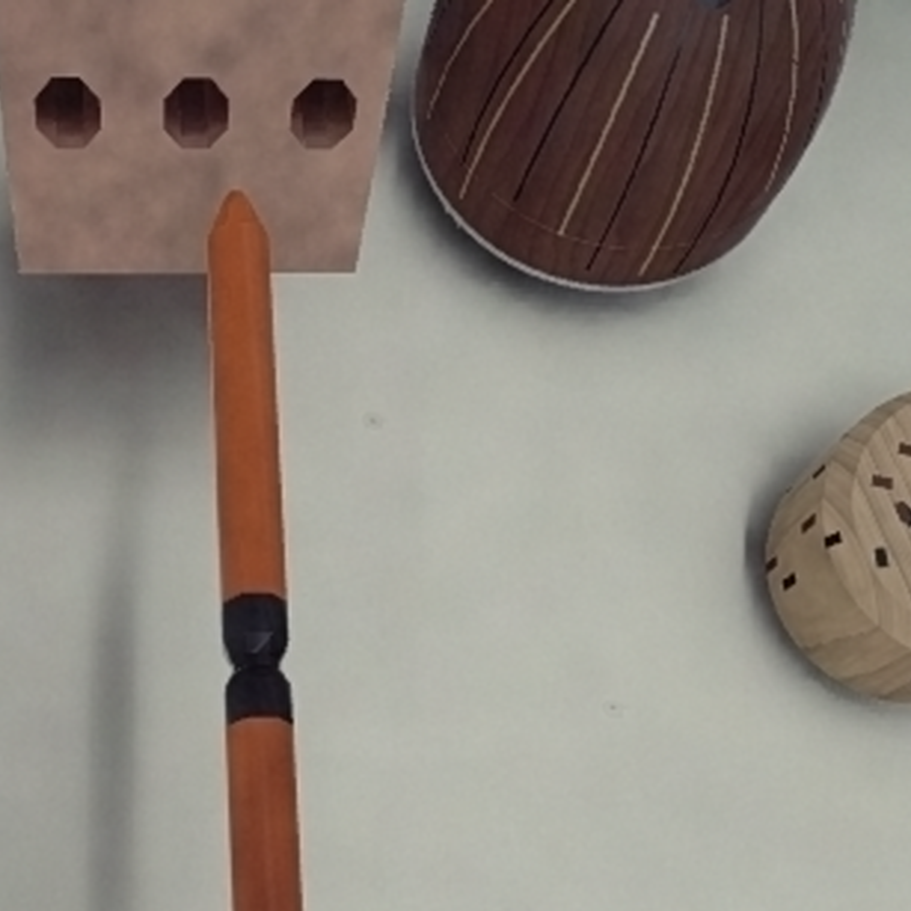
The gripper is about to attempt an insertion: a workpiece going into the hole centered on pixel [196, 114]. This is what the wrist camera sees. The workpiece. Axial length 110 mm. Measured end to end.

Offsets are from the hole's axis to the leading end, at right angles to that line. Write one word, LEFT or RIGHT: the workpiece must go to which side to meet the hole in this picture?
LEFT
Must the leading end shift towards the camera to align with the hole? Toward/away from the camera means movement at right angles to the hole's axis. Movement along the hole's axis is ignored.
no
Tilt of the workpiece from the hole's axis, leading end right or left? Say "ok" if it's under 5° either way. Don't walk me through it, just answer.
ok
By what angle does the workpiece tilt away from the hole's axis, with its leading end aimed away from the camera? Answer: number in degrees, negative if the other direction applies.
-10
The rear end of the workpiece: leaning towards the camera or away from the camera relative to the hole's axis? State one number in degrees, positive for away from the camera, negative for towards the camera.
+10
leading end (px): [235, 200]
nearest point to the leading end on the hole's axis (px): [205, 249]
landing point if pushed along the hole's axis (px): [223, 64]
